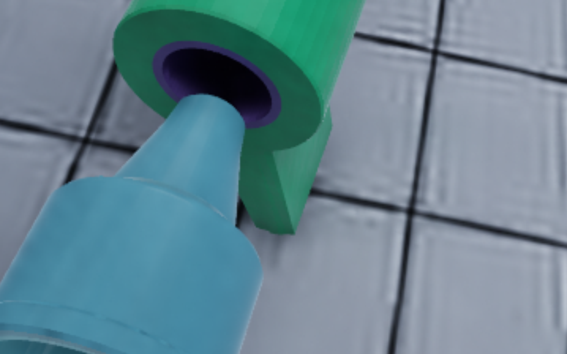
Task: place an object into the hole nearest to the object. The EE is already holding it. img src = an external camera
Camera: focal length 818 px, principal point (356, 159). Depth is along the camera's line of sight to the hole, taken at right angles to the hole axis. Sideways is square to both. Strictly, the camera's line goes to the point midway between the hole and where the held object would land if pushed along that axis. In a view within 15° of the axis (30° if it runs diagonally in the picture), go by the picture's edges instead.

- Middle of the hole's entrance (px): (216, 87)
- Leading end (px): (213, 113)
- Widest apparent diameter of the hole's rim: 117 px
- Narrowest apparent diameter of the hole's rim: 62 px
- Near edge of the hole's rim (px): (230, 57)
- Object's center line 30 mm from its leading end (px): (144, 271)
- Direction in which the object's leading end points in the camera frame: [0.23, -0.79, 0.57]
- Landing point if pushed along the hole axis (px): (228, 79)
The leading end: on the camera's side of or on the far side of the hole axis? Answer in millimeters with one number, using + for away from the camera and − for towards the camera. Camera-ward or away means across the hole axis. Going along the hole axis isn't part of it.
-3.9
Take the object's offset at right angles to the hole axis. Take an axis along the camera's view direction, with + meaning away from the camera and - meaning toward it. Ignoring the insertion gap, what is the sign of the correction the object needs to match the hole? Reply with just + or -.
+
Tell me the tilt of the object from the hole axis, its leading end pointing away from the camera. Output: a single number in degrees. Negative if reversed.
3
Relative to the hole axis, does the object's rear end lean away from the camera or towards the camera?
Towards
